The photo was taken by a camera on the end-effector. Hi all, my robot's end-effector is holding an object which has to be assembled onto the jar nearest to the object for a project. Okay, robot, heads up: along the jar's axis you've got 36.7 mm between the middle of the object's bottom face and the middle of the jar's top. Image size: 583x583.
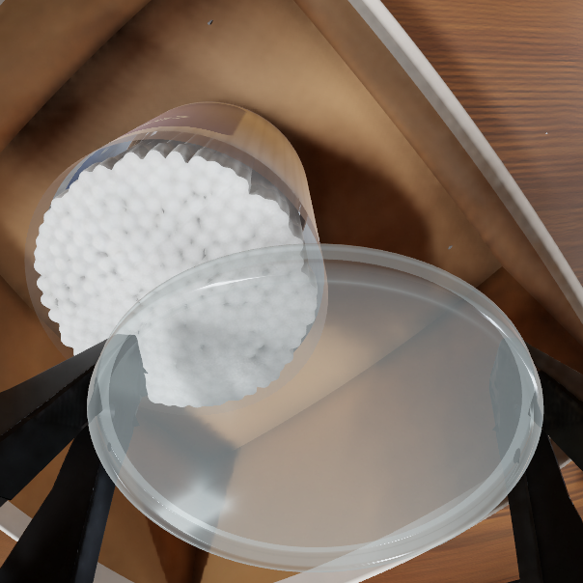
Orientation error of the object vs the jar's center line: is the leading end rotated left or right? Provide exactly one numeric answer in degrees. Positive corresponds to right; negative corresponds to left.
4
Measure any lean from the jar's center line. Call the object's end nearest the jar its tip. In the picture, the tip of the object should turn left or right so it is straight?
left
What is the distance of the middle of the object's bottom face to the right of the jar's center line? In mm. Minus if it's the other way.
33.8
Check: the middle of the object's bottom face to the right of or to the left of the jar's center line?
right
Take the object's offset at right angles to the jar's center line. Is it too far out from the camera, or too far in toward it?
Too far out from the camera, 4.8 mm.
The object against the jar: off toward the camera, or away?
away
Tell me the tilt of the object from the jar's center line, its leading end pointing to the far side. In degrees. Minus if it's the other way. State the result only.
-2
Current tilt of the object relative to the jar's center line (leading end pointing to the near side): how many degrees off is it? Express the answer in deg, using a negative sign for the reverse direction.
2
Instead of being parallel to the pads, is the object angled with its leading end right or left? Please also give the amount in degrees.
0°
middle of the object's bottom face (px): [314, 443]
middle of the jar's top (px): [167, 296]
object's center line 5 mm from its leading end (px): [314, 463]
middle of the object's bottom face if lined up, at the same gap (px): [125, 394]
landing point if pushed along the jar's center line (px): [305, 336]
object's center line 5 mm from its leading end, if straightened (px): [316, 462]
